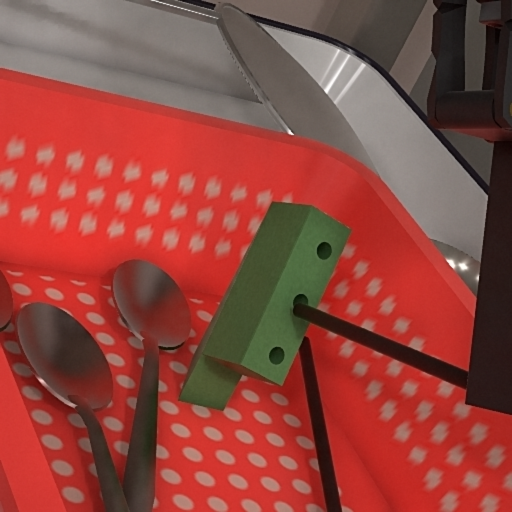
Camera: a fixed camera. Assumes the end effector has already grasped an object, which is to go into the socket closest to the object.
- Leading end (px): (299, 309)
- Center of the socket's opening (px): (300, 302)
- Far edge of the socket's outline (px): (308, 304)
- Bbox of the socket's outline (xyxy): [293, 293, 308, 311]
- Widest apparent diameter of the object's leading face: 16 px
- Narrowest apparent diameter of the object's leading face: 13 px
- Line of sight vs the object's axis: 34°
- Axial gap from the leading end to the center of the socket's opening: 2.8 mm
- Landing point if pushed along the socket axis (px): (294, 308)
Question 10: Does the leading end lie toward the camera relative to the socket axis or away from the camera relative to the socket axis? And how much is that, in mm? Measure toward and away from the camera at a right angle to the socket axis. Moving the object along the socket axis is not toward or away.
Toward, 1.9 mm
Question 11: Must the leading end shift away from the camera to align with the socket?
Yes
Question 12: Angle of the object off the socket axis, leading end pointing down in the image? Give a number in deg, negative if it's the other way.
-6
